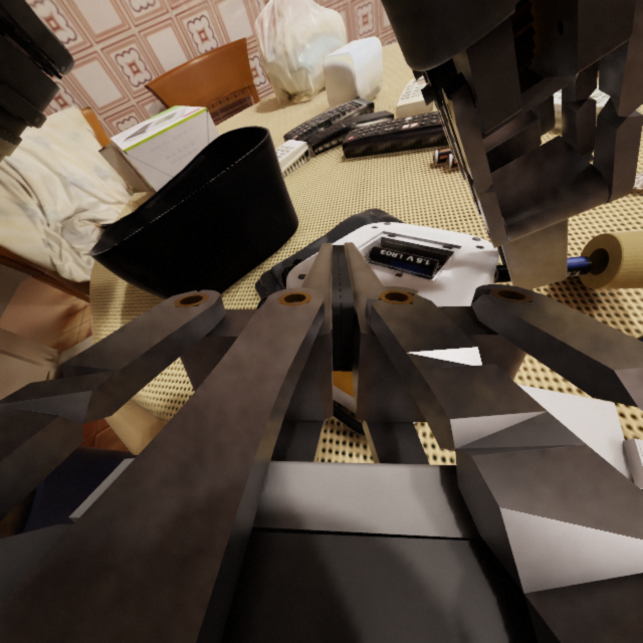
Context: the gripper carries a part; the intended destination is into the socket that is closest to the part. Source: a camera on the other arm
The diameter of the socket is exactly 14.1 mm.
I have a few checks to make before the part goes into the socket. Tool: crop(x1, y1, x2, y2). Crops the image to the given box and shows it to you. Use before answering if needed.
crop(520, 210, 630, 320)
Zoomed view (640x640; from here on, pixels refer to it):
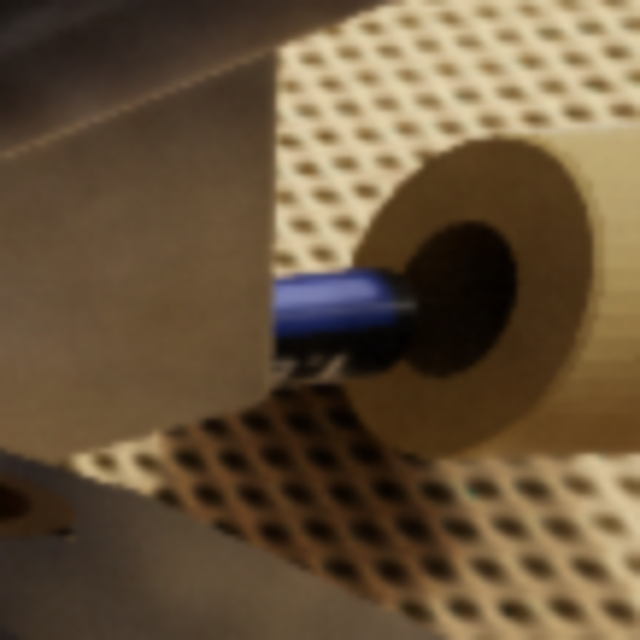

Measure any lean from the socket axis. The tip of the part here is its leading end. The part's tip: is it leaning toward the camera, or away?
away

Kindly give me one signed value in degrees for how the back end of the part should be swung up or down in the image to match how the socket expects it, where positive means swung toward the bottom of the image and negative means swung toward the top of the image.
-4°

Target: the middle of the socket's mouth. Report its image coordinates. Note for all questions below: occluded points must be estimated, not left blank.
(451, 300)

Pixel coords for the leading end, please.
(376, 322)

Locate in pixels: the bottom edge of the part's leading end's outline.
(372, 378)

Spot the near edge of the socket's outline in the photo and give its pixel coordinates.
(516, 296)

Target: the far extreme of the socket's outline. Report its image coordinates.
(392, 303)

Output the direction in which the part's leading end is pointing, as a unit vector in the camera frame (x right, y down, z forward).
[0.97, -0.06, -0.24]

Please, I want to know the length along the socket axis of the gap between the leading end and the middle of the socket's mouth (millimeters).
4.1

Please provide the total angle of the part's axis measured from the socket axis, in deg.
6
